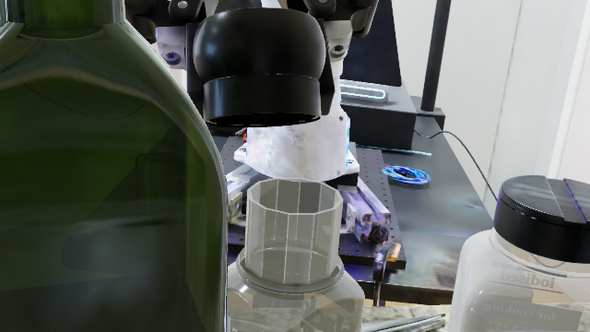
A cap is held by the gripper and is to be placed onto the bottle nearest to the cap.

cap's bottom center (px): (262, 121)
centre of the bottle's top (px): (295, 194)
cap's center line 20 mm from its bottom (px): (260, 71)
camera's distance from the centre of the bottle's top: 25.9 cm
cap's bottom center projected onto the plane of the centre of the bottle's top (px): (258, 197)
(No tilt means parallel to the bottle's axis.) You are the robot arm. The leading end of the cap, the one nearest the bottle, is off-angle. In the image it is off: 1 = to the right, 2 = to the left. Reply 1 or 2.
1
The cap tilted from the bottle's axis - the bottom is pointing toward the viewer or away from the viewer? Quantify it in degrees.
23° toward
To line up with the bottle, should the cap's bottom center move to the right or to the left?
right
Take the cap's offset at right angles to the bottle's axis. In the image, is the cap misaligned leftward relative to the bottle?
Yes
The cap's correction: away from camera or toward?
Away from the camera.
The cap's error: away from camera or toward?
Toward the camera.
